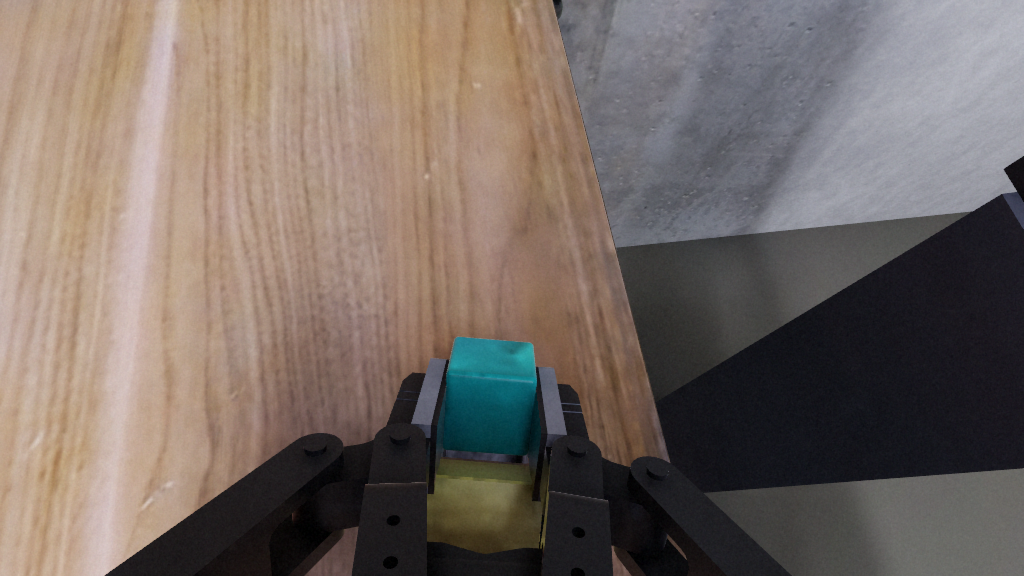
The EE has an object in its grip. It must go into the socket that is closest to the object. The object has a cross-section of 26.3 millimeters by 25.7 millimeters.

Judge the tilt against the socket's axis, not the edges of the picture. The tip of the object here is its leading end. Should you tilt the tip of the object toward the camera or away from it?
toward
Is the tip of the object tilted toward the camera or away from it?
away
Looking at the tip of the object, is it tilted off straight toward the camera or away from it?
Away
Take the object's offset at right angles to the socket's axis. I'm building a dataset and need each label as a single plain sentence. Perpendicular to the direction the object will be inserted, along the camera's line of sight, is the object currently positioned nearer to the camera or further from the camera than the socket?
It is positioned nearer to the camera.
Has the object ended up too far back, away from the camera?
No
